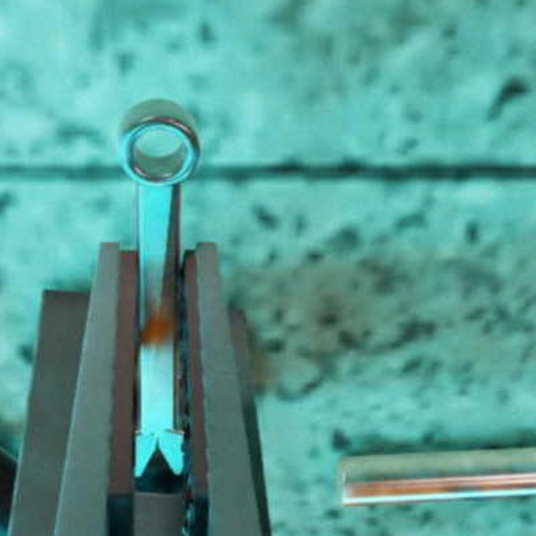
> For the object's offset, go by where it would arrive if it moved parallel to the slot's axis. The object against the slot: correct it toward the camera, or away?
away
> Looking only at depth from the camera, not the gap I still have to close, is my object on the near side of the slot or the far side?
It's on the near side.
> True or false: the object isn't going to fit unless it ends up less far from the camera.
False
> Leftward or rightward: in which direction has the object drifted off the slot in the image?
Leftward
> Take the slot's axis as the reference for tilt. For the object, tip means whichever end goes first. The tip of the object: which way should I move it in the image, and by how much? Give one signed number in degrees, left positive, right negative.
9°
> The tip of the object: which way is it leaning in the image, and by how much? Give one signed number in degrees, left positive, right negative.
-9°
